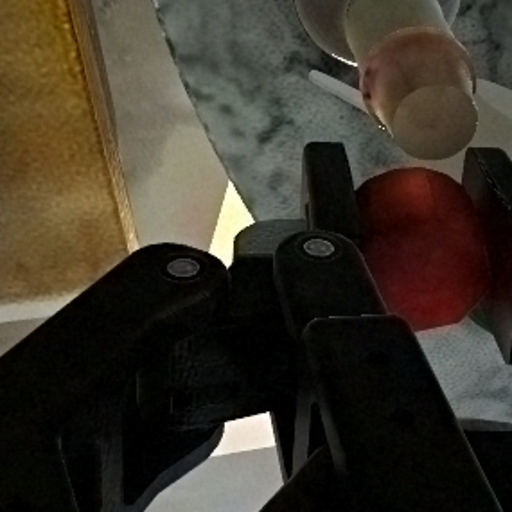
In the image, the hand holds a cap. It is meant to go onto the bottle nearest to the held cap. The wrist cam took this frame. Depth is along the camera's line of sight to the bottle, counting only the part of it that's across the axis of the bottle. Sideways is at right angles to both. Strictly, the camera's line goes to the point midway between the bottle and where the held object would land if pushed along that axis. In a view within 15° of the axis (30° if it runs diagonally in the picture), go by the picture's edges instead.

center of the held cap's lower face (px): (406, 223)
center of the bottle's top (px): (435, 123)
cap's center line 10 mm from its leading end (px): (414, 261)
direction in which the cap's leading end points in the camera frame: [0.00, -0.51, 0.86]
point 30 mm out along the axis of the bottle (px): (467, 200)
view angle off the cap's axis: 41°
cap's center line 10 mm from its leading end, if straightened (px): (416, 256)
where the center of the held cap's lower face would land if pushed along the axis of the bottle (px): (381, 137)
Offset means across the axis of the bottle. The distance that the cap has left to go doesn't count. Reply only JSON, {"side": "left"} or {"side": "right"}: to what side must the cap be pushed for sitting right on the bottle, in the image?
{"side": "right"}
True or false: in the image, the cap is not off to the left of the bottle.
False
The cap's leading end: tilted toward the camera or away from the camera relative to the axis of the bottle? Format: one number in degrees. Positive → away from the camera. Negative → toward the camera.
-6
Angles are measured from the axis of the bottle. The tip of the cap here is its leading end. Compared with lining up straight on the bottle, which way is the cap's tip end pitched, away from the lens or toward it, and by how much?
Toward the lens, 6°
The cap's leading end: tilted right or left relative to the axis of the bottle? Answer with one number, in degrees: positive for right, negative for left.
3
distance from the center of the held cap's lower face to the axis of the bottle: 11.4 mm
